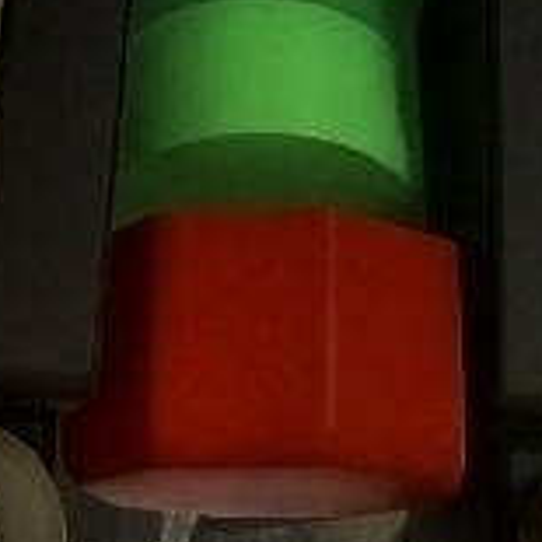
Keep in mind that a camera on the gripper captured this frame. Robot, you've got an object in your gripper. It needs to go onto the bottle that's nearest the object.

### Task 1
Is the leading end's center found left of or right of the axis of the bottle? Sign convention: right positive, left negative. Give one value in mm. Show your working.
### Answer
Leading end at (270, 268), bottle at (258, 239)
Gap along the axis ≈ 4.0 mm
Pushed straight on, it lands at (269, 215)
Its miss has a component of 11.0 px right
Scale that way ≈ 15.71 px/mm
Offset = 11.0 / 15.71 = 0.7 mm
Answer: 0.7

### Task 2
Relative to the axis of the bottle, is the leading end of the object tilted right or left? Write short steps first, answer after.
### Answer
Leading end at (270, 268)
10 mm back along its center line: (268, 434)
If it were straight, that would be at (273, 416)
The difference has a component of 4.6 px left
At about 17.38 px/mm, that's 4.6 / 17.38 = 0.3 mm
Its rear end leans asin(0.3 / 10) = 2° that way, so its leading end points right
Answer: right

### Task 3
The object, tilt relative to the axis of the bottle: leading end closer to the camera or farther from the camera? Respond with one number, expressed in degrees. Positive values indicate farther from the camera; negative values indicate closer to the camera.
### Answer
-17

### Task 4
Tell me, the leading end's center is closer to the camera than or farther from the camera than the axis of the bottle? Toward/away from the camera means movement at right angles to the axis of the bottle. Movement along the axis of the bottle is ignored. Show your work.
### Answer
Leading end at (270, 268), bottle at (258, 239)
Gap along the axis ≈ 4.0 mm
Pushed straight on, it lands at (269, 215)
Its miss has a component of 23.7 px closer to the camera
Scale that way ≈ 9.16 px/mm
Offset = 23.7 / 9.16 = 2.6 mm
Answer: closer
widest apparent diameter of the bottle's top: 340 px
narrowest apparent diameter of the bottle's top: 198 px
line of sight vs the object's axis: 73°
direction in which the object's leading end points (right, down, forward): [0.01, -0.92, 0.40]
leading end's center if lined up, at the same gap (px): (259, 292)
